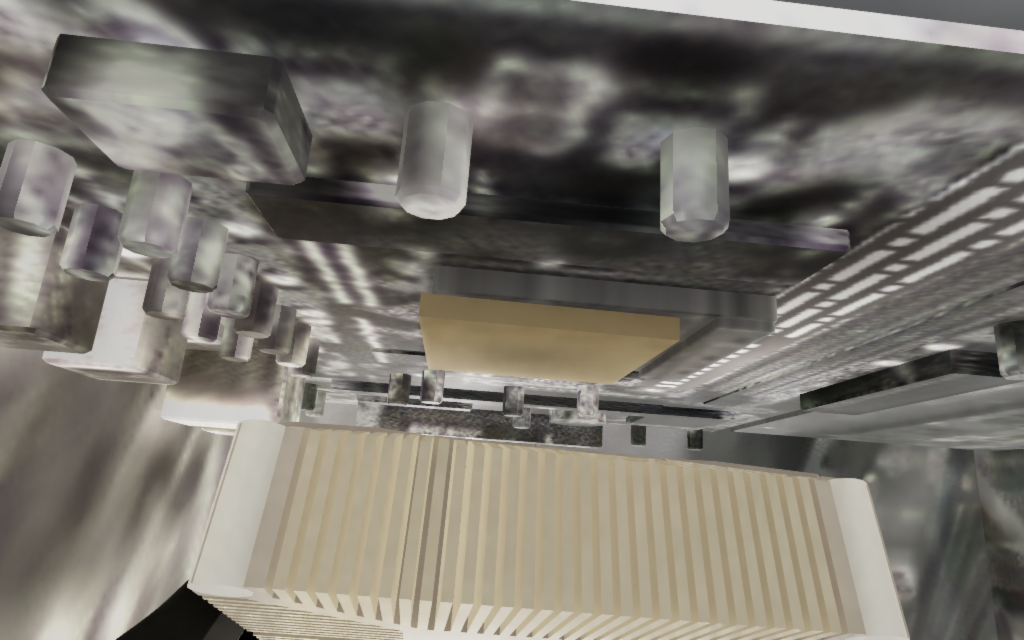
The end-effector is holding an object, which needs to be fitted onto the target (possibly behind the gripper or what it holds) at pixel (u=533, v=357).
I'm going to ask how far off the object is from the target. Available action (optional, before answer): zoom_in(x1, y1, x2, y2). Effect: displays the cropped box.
zoom_in(290, 110, 820, 640)
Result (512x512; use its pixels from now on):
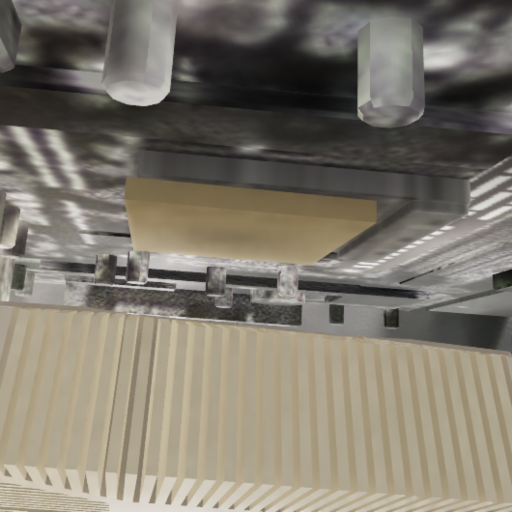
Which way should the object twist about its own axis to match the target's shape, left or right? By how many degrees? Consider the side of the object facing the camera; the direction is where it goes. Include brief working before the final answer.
Across its leading end, its midline runs from (105,346) to (346,369)
Matched to the target, that would run from (105,346) to (347,368)
So it's rolled about 1° right
So: Left, 1 deg
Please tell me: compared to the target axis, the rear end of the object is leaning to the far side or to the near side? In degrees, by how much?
Near side, 18 deg
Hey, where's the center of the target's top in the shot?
(235,238)
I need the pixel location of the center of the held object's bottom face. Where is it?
(227,357)
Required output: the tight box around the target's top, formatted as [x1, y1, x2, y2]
[123, 198, 379, 266]
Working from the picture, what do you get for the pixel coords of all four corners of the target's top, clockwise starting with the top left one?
(123,198), (379,222), (312,266), (130,251)
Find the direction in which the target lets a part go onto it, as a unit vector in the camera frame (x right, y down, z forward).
[0.06, -0.96, 0.27]
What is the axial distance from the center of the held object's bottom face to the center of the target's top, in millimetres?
21.5 mm
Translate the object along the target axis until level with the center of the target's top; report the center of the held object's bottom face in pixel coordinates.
(234,237)
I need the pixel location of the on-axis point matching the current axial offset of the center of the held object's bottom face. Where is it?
(228,357)
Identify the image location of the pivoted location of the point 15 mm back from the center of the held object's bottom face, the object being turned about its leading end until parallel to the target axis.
(222,449)
